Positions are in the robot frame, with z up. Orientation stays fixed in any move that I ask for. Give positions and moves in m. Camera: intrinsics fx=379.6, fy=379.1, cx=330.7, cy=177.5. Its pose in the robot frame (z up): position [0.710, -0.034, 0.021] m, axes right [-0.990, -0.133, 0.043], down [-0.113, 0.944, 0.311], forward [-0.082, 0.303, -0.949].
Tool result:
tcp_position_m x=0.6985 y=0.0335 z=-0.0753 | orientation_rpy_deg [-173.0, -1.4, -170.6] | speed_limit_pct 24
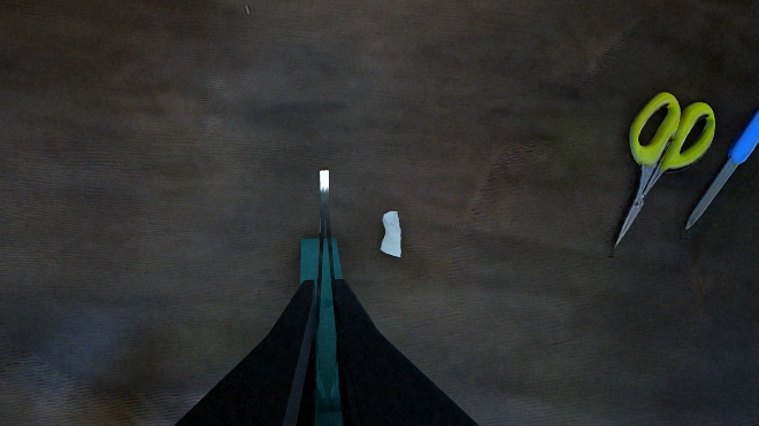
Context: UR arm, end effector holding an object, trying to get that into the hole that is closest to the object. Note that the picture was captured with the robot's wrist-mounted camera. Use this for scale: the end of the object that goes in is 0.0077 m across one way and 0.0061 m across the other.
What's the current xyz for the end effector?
x=0.6985 y=0.0335 z=-0.0753
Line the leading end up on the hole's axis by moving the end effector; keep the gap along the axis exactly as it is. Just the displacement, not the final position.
x=-0.0018 y=-0.0002 z=-0.0041
